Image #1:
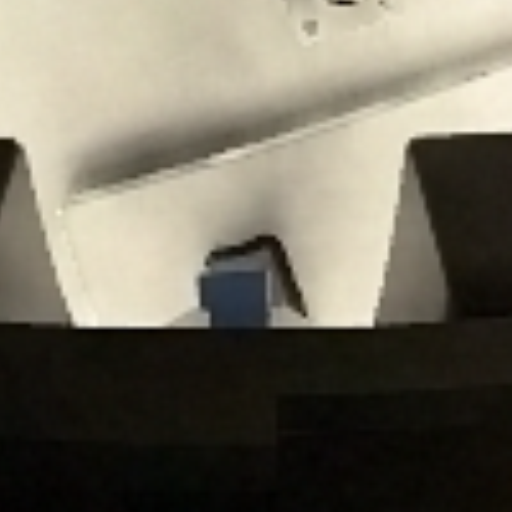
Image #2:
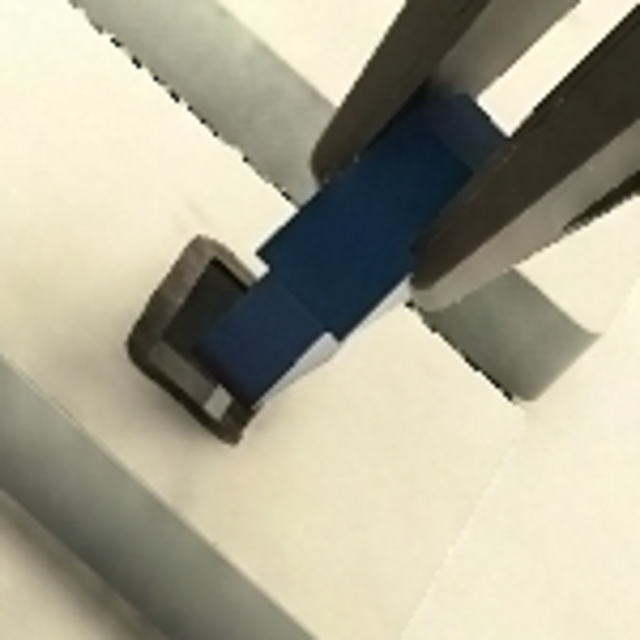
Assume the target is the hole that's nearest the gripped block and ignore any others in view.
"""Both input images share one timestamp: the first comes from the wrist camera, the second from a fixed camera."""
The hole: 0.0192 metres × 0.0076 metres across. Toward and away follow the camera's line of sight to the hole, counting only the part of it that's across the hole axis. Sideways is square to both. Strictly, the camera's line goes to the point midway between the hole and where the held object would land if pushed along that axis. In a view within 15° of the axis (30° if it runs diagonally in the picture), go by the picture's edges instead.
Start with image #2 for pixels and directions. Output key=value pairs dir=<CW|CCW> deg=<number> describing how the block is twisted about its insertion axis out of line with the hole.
dir=CW deg=11.5

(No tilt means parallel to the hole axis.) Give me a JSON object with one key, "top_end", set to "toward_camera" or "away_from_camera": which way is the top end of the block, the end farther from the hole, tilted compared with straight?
{"top_end": "away_from_camera"}

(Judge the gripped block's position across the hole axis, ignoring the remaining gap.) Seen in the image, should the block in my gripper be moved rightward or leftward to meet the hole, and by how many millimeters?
Leftward, 3 mm

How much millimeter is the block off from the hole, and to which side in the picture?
3 mm to the right
